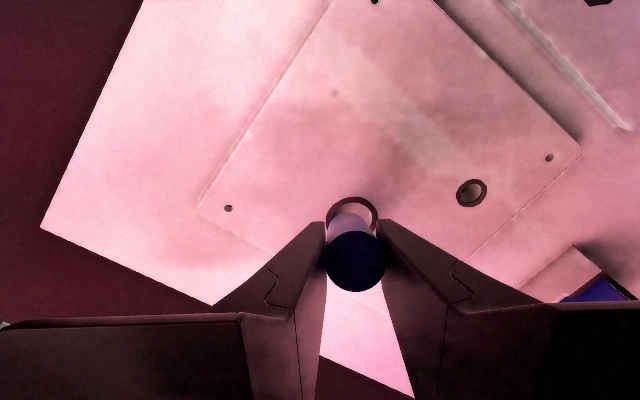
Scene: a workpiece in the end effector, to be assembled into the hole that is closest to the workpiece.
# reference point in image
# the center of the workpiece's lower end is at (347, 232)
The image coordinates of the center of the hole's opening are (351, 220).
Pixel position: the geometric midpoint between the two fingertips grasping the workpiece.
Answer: (345, 236)

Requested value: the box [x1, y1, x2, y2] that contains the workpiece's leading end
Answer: [327, 212, 368, 252]

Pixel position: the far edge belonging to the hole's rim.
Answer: (355, 237)

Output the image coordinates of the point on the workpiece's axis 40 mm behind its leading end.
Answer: (353, 253)

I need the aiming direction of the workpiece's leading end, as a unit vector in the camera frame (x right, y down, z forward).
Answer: [0.04, -0.06, 1.00]

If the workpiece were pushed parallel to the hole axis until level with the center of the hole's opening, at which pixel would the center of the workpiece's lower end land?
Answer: (345, 222)

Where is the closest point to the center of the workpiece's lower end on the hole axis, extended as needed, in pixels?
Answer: (354, 230)

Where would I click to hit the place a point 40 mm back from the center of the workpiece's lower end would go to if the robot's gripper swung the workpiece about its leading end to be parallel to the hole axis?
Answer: (365, 306)

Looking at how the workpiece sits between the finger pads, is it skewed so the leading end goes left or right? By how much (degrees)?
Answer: right, 1°

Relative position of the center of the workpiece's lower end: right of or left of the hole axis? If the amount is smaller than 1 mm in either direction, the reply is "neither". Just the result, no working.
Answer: left

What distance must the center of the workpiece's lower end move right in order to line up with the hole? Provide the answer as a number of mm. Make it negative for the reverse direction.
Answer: 3

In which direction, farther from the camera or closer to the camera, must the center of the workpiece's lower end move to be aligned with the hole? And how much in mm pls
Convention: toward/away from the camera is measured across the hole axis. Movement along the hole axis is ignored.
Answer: 0 mm

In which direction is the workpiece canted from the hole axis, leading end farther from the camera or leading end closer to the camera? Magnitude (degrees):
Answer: farther, 25°

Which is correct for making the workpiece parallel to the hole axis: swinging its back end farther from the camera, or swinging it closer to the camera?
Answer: farther
